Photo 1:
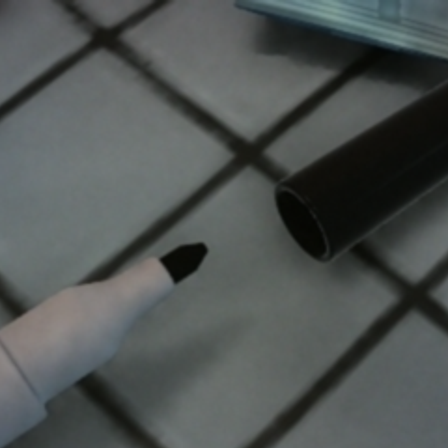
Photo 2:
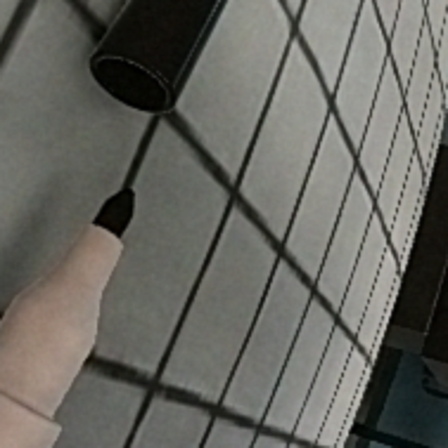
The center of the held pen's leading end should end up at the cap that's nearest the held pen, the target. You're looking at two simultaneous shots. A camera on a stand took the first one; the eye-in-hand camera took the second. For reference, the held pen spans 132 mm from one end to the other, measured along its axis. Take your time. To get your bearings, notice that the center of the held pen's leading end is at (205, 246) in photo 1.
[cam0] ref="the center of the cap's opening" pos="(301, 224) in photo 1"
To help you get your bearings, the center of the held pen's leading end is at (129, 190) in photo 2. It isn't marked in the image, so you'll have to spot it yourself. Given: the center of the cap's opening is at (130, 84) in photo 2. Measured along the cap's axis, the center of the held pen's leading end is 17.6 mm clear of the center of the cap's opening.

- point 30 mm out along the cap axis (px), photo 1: (144, 327)
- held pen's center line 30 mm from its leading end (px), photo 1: (25, 364)
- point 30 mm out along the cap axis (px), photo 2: (32, 251)
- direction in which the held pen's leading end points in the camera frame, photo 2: [0.48, -0.80, 0.35]
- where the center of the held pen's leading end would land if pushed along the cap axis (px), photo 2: (184, 89)
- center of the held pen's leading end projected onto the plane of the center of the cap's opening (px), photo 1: (301, 185)
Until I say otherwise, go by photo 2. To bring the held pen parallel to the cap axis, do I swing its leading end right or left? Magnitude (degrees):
left, 0.9°
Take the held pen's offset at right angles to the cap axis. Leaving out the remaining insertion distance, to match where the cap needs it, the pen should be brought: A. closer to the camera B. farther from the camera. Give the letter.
B
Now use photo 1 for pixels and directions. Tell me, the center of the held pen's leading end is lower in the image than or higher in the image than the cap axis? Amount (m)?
higher, 0.0050 m
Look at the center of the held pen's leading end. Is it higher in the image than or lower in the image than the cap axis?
higher
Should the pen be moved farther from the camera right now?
Yes
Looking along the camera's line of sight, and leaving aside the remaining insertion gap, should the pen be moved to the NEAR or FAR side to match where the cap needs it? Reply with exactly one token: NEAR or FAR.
FAR
